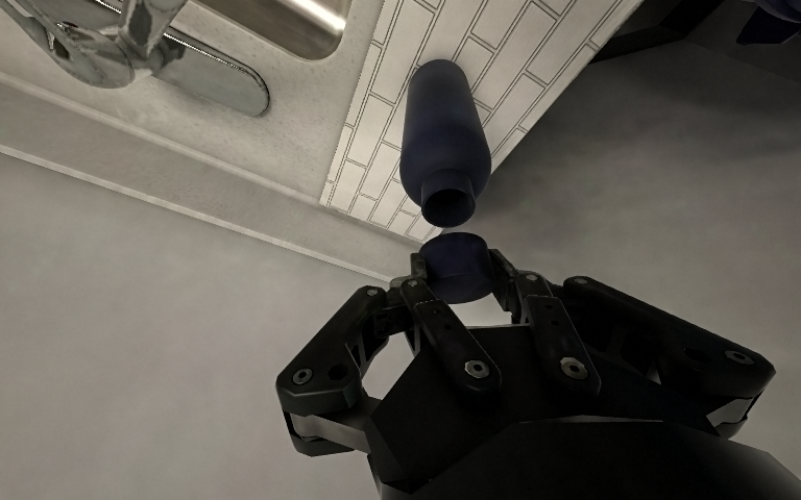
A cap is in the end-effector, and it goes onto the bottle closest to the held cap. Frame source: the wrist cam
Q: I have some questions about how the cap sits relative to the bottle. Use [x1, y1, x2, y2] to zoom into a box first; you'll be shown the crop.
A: [370, 160, 570, 360]
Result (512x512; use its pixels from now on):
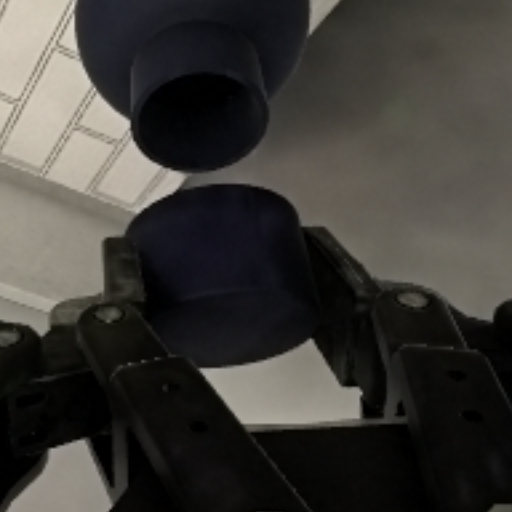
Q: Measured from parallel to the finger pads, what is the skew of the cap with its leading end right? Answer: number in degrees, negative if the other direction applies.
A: 0
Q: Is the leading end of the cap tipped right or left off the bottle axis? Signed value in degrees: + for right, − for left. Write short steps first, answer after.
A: Leading end at [209, 232]
20 mm back along its center line: [221, 306]
If it were straight, that would be at [215, 298]
The difference has a component of 5.3 px right
At about 4.46 px/mm, that's 5.3 / 4.46 = 1.2 mm
Its back end leans asin(1.2 / 20) = 3° that way, so its leading end points left
Answer: -3
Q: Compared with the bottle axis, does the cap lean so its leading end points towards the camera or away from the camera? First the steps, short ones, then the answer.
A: Leading end at [209, 232]
20 mm back along its center line: [221, 306]
If it were straight, that would be at [215, 298]
The difference has a component of 8.7 px away from the camera
At about 2.56 px/mm, that's 8.7 / 2.56 = 3.4 mm
Its back end leans asin(3.4 / 20) = 10° that way, so its leading end points towards the camera
Answer: Towards
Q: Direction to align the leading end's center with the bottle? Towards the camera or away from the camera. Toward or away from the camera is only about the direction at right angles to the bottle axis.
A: Towards
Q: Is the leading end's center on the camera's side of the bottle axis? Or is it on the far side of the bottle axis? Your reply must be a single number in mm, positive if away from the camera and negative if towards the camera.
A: 8.2
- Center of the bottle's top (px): [198, 123]
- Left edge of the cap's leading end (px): [123, 244]
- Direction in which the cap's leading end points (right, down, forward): [-0.04, -0.84, 0.54]
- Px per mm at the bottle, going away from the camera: 2.9
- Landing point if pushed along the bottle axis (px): [201, 146]
